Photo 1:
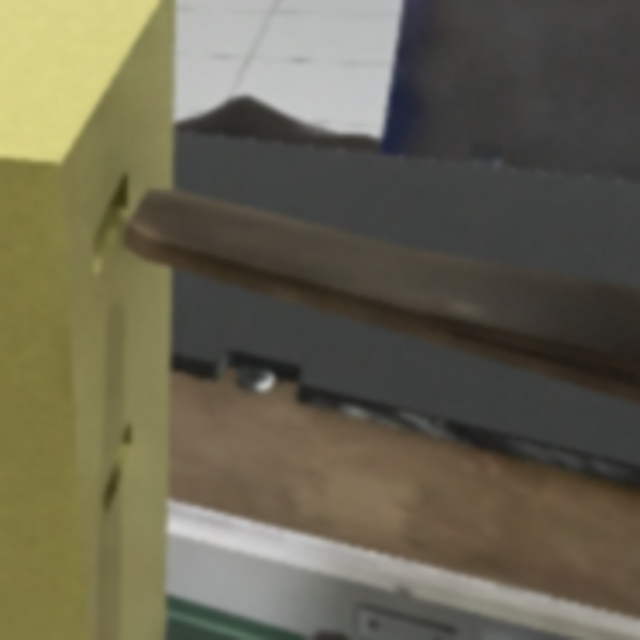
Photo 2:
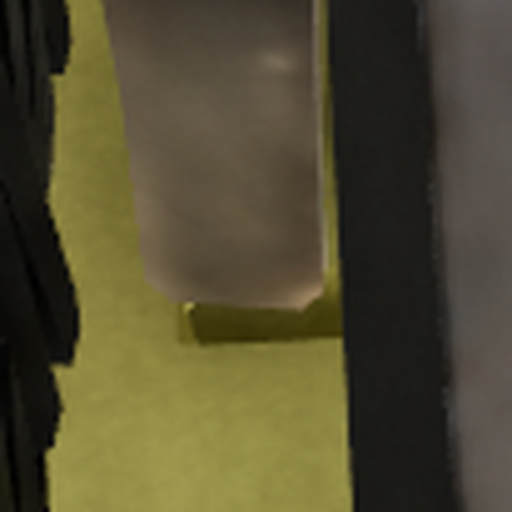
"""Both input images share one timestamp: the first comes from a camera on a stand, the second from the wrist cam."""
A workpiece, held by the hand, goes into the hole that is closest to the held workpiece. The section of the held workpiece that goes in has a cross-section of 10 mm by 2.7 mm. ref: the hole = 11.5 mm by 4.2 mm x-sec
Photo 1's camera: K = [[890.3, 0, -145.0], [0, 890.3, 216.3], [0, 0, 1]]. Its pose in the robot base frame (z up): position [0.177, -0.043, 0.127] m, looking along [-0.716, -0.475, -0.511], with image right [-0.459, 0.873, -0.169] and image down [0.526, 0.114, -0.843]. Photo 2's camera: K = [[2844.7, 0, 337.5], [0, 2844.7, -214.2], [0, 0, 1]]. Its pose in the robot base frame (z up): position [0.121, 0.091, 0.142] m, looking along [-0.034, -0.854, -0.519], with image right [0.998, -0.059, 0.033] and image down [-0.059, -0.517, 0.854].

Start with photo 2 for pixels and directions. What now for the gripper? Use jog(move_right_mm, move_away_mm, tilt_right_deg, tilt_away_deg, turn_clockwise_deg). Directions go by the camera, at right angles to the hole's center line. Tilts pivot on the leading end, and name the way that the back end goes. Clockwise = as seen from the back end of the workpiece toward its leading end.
jog(2.0, -1.0, -4, -6, -7)
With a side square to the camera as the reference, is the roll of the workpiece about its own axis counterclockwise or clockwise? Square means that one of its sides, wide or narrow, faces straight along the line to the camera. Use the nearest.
Clockwise
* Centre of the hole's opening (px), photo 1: [111, 222]
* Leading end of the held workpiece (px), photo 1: [134, 216]
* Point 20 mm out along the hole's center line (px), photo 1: [375, 252]
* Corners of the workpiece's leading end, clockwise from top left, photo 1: [149, 185], [146, 206], [118, 250], [122, 227]
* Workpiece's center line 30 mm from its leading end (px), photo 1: [543, 313]
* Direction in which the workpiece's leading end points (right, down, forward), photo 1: [-0.86, -0.24, 0.44]
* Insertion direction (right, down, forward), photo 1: [-0.87, -0.11, 0.48]
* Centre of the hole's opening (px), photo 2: [278, 305]
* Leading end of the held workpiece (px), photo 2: [237, 288]
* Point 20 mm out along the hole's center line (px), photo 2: [247, 162]
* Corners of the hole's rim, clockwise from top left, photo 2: [176, 275], [378, 265], [381, 336], [176, 347]
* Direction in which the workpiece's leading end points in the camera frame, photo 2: [0.02, 0.62, 0.79]
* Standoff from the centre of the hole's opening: 1.5 mm
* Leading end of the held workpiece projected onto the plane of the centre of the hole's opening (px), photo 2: [239, 298]
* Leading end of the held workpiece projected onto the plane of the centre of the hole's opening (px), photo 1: [118, 214]
